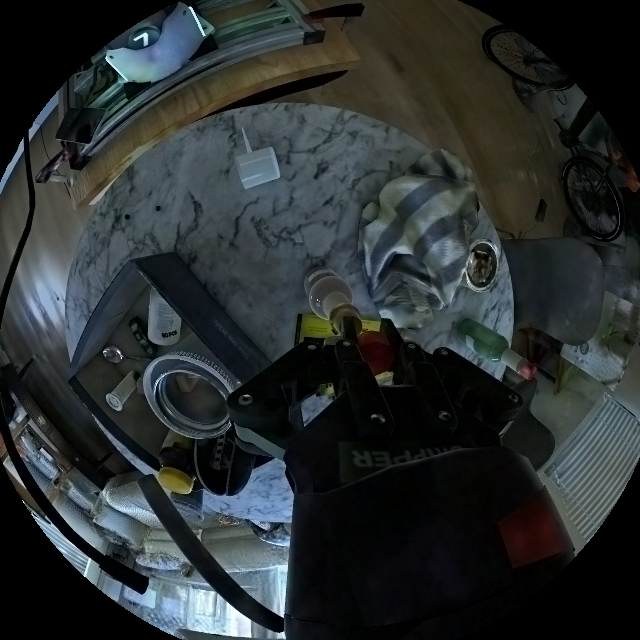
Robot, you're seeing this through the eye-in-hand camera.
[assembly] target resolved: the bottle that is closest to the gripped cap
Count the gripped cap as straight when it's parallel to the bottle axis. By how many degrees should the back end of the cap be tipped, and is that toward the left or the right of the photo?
8.0°, toward the right.
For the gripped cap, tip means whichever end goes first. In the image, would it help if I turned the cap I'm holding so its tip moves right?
No
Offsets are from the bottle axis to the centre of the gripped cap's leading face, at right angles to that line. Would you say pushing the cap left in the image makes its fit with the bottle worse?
No
